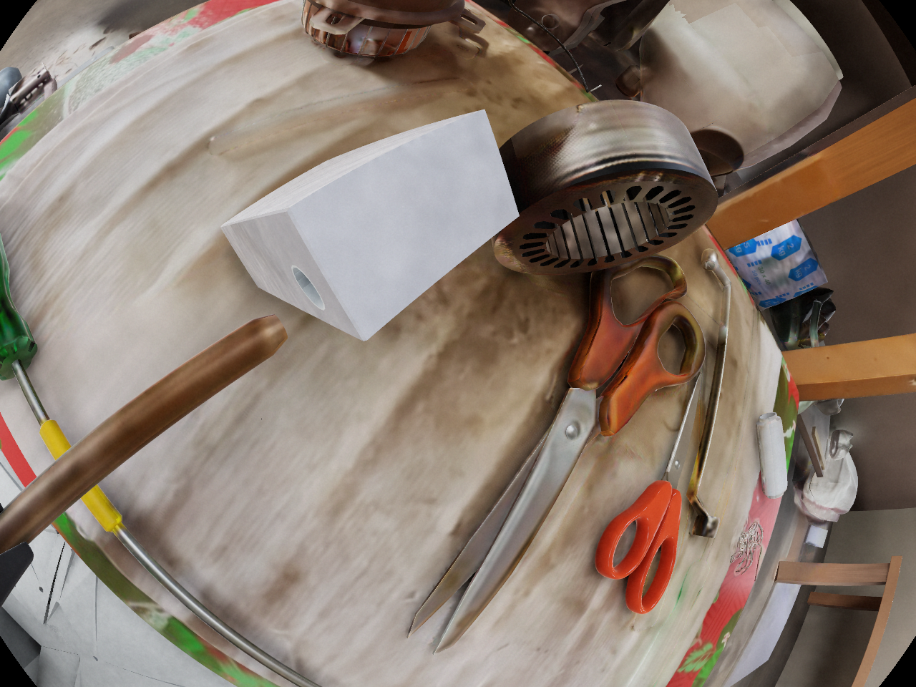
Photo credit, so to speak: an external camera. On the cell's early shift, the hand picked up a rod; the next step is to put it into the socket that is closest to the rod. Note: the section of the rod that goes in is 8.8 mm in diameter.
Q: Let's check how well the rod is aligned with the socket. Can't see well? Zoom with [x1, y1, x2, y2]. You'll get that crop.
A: [130, 220, 390, 480]
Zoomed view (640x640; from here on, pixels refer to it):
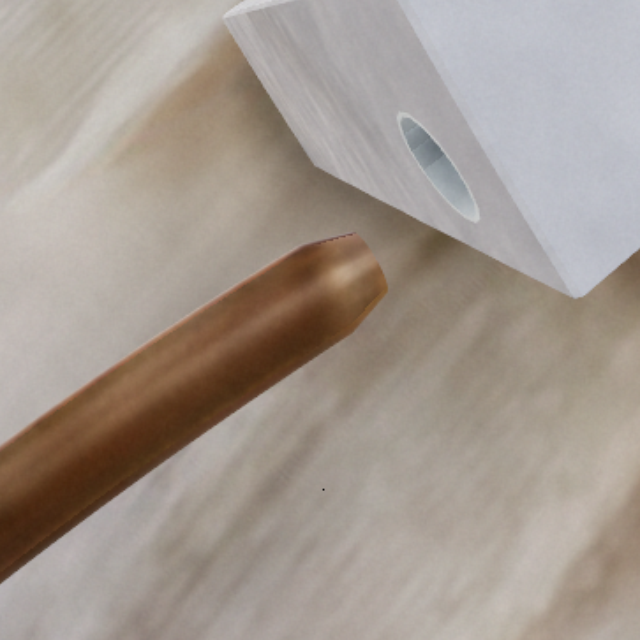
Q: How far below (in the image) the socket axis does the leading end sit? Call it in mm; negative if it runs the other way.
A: +2.8
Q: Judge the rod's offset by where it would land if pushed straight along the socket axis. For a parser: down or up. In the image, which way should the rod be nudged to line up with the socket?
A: up
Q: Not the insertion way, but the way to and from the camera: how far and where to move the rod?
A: 3.2 mm closer to the camera
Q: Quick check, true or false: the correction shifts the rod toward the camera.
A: True
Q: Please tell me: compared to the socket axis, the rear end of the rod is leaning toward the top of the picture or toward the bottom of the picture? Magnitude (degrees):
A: Up, 8°
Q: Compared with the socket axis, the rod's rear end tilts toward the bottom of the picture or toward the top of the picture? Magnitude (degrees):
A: Up, 8°
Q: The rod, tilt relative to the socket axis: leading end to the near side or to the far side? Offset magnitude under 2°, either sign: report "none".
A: Far side
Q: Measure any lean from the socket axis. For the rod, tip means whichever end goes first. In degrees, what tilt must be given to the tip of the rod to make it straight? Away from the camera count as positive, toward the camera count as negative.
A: -8°
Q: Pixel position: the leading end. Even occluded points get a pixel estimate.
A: (368, 263)
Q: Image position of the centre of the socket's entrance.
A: (437, 167)
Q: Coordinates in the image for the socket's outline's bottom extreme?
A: (474, 217)
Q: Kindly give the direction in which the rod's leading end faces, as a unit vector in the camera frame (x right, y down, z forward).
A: [0.64, -0.51, 0.57]
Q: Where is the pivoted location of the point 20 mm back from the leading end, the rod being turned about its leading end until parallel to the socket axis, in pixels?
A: (197, 412)
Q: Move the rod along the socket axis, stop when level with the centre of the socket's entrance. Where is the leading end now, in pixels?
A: (449, 198)
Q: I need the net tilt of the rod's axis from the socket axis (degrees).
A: 11°
